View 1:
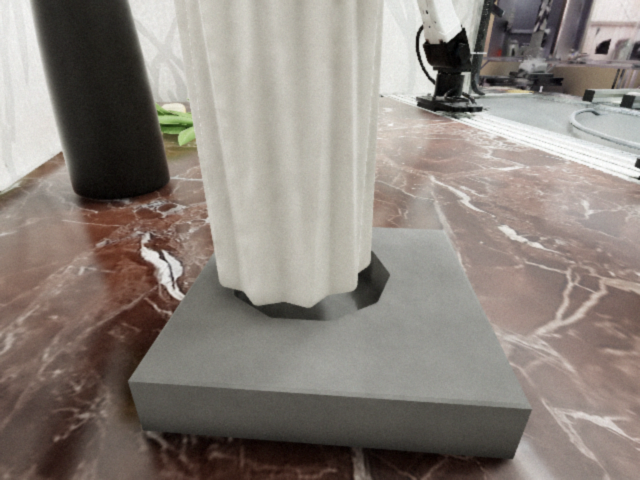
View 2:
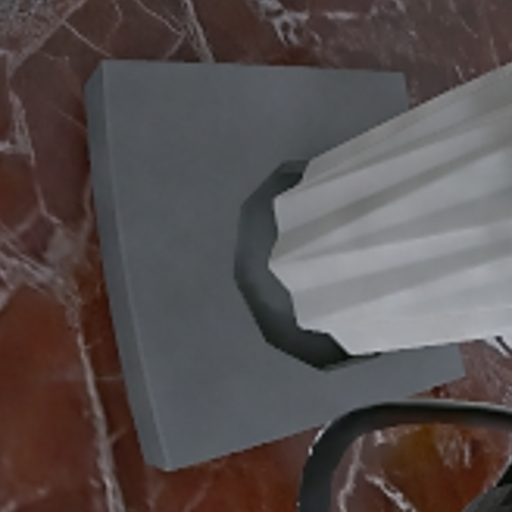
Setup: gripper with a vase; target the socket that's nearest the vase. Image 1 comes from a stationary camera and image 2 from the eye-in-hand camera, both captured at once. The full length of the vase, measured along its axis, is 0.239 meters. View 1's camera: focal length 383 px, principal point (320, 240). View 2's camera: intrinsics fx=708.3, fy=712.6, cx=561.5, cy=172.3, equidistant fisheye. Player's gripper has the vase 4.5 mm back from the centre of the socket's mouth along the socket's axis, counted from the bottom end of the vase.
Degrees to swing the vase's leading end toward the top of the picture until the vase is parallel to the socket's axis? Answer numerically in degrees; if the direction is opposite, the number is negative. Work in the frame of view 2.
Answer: 1
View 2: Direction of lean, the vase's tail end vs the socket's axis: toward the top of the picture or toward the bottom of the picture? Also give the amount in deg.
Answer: up, 1°
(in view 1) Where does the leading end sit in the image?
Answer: (293, 264)
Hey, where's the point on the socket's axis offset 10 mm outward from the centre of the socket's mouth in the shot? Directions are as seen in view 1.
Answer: (309, 255)
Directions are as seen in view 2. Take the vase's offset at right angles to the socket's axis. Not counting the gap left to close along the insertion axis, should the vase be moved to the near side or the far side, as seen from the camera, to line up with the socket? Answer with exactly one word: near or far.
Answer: near
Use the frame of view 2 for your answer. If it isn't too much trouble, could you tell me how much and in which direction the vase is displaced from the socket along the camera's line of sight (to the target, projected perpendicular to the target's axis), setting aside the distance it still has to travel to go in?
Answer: 9 mm away from the camera
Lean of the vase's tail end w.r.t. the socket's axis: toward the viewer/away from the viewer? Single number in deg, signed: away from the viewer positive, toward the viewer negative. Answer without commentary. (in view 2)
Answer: 1
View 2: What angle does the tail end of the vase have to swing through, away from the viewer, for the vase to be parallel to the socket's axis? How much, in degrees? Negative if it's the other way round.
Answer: -1
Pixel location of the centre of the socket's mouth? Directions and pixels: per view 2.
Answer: (330, 262)
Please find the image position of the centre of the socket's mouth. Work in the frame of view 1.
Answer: (309, 270)
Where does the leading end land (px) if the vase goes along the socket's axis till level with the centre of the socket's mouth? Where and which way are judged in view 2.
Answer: (345, 255)
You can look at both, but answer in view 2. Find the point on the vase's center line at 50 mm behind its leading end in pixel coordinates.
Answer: (429, 229)
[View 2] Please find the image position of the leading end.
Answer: (351, 253)
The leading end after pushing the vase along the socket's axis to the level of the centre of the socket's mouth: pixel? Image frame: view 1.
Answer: (294, 271)
